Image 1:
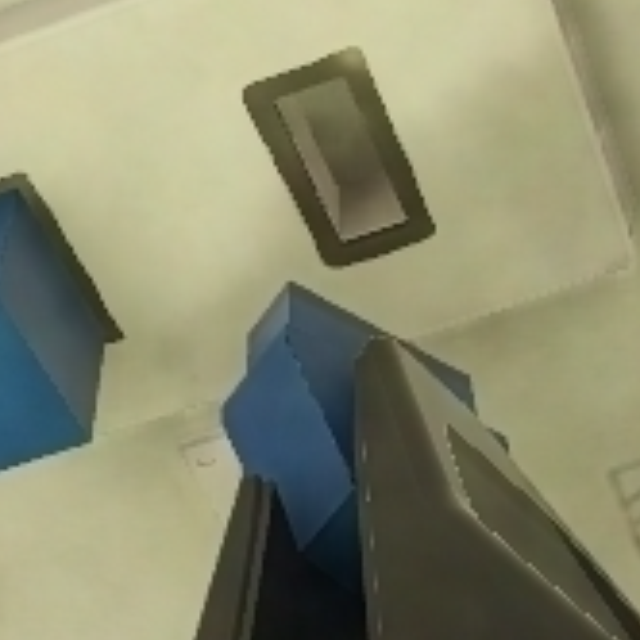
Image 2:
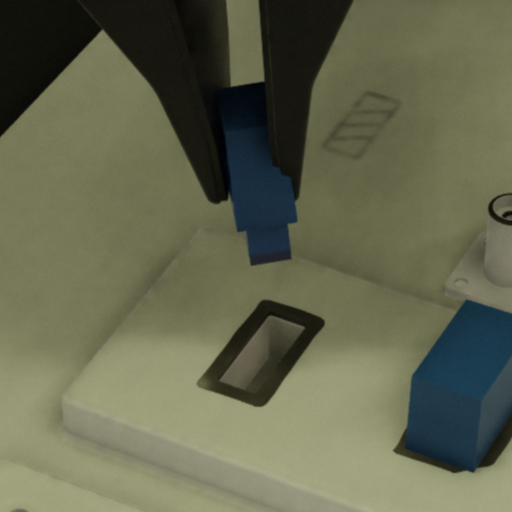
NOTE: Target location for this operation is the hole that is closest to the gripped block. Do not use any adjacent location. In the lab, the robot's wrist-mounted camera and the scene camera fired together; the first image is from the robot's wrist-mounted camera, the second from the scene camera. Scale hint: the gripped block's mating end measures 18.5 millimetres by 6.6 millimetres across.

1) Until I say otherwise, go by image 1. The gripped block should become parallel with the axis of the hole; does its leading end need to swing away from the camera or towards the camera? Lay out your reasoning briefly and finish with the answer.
Leading end at [360, 356]
10 mm back along its center line: [366, 426]
If it were straight, that would be at [369, 438]
The difference has a component of 12.0 px towards the camera
At about 8.92 px/mm, that's 12.0 / 8.92 = 1.3 mm
Its tail end leans asin(1.3 / 10) = 7° that way, so its leading end points away from the camera
Answer: Towards

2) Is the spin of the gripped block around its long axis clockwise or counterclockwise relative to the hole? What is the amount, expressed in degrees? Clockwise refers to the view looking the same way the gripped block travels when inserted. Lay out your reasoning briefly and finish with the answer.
Across its leading end, its midline runs from [267, 307] to [449, 403]
Matched to the hole, that would run from [320, 270] to [397, 437]
So it's rolled about 36° counterclockwise
Answer: Counterclockwise, 36°

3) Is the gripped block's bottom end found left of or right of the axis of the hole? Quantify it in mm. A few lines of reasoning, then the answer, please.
Leading end at [360, 356], hole at [342, 164]
Gap along the axis ≈ 28.9 mm
Pushed straight in, it lands at [340, 163]
Its miss has a component of 2.1 px left
Scale that way ≈ 10.09 px/mm
Offset = 2.1 / 10.09 = 0.2 mm
Answer: Left, 0.2 mm

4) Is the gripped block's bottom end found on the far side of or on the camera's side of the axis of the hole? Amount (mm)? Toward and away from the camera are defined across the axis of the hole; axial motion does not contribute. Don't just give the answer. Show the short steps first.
Image 1: leading end at [360, 356], hole at [342, 164]
Image 2: leading end at [262, 221], hole at [262, 351]
Let g be the gap along the axis, d the offset away from image 1's camera, and s the offset to the right in image 1
s ≈ -0.2 mm
In image 1 it looks 16.3 mm out along the axis: 0.57 g + 0.82 d = 16.3
In image 2 it looks 0.0 mm across the axis (right is positive): 0.68 d - 0.73 s = 0.0
Solving: g = 28.9 mm, d = -0.2 mm
Answer: Camera's side, 0.2 mm

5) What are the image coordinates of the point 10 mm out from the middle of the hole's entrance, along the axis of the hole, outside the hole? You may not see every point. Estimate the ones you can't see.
[348, 225]

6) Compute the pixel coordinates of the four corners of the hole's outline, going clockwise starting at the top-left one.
[271, 100], [344, 75], [410, 225], [341, 248]

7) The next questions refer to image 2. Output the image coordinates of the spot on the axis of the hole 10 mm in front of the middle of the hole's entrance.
[262, 307]

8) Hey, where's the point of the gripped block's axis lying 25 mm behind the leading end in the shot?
[248, 109]

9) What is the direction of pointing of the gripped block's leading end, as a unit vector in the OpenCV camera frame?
[0.05, 0.66, 0.75]

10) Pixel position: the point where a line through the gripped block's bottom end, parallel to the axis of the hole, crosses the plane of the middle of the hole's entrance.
[262, 352]

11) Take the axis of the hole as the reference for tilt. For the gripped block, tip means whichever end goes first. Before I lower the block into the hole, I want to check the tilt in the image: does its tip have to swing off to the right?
No

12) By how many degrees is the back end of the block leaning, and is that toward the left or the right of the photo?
5°, toward the left.
